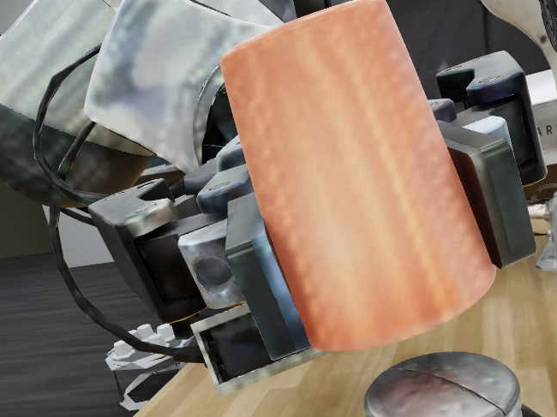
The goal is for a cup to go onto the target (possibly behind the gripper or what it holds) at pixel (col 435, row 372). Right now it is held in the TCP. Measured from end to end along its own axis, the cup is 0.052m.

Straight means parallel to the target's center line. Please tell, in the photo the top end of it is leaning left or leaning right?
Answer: left
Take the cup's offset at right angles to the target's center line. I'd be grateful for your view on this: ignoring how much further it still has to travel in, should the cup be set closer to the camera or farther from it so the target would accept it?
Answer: closer
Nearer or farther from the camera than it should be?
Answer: farther
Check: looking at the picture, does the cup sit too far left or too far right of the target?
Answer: Too far left
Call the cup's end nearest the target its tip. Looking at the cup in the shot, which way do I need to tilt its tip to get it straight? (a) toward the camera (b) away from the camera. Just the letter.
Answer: a
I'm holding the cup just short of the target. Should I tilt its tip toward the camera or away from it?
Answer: Toward the camera.
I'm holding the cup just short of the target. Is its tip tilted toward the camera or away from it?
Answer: Away from the camera.
